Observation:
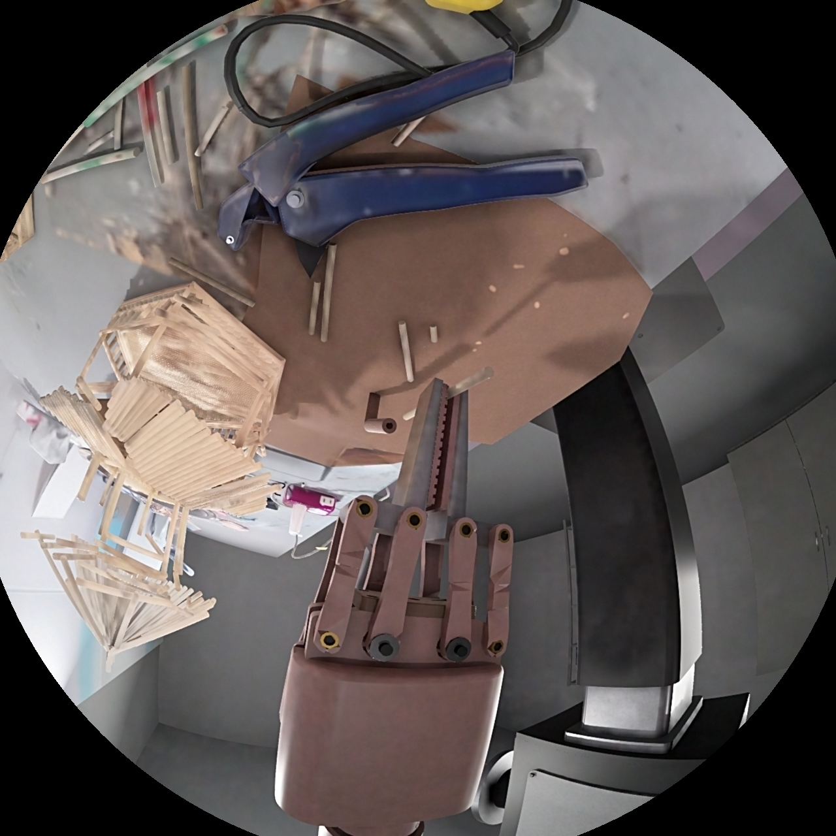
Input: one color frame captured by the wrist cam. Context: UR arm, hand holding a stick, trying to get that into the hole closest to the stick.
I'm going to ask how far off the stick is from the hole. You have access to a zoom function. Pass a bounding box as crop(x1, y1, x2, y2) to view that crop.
crop(360, 370, 460, 470)
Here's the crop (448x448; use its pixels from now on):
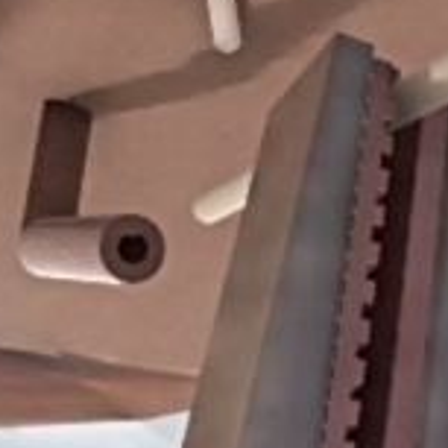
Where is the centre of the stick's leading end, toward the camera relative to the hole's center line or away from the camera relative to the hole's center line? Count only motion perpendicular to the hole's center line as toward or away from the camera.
away
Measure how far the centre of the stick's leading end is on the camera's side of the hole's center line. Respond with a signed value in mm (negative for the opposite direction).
-8
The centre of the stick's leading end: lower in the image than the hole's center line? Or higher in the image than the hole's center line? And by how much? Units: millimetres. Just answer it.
higher, 6 mm
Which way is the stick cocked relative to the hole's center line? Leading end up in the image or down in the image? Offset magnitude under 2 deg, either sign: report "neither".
down
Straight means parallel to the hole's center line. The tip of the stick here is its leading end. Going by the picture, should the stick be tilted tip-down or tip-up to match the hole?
tip-up
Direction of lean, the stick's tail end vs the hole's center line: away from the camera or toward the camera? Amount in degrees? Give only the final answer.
toward, 4 deg
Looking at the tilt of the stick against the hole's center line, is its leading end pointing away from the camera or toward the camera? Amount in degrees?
away, 4 deg
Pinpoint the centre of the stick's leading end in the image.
(207, 208)
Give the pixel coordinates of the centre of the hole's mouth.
(132, 248)
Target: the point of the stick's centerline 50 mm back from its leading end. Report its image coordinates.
(334, 139)
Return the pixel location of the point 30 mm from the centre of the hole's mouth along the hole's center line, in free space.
(202, 250)
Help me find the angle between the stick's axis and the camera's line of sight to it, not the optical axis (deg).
19 deg
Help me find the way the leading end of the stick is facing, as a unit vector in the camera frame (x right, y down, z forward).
[-0.33, 0.16, 0.93]
